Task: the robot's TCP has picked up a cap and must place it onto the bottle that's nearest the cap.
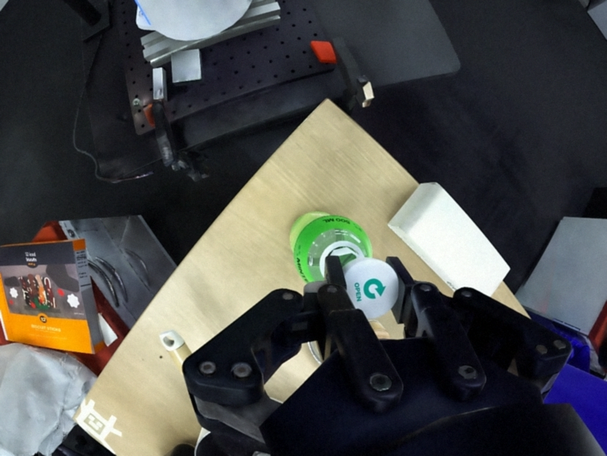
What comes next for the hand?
Swing the cap's back end 4 deg right and 9 deg toward the bottom of the picture, pivoting on its leading end. Shift the cap 1.5 mm left and 1.8 mm toward the top of the picture. Then slide it straight on.
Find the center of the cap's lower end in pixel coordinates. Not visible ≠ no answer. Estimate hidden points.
(362,284)
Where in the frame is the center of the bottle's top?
(348,269)
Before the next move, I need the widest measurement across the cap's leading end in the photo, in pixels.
54
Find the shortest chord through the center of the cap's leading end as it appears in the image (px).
52
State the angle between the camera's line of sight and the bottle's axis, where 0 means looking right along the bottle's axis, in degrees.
17
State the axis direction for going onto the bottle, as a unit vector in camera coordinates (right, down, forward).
[-0.06, -0.07, 1.00]
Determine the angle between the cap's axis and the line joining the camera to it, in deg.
13
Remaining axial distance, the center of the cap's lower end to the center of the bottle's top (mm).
31.7 mm
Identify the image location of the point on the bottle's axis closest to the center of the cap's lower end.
(360,281)
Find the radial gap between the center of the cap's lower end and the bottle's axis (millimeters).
2.4
